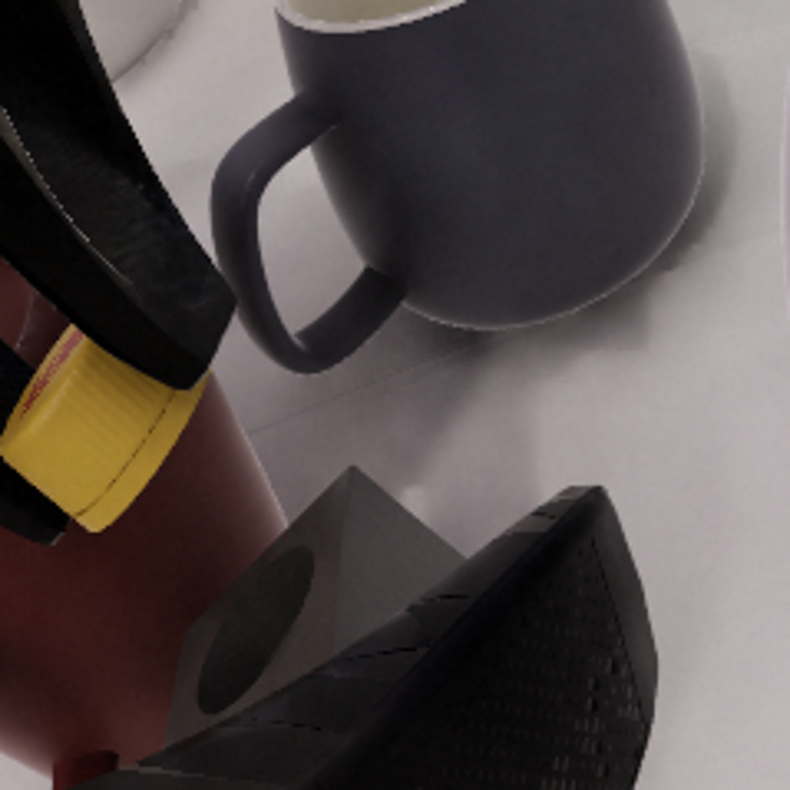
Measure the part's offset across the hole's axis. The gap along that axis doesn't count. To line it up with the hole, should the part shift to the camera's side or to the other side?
the other side
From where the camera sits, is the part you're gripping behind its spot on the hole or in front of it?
In front
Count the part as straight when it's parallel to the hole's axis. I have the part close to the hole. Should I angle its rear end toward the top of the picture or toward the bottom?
Top
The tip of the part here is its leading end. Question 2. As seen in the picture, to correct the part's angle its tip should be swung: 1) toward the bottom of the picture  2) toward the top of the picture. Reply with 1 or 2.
1
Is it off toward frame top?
Yes
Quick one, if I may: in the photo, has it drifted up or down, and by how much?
Up, 12.2 mm
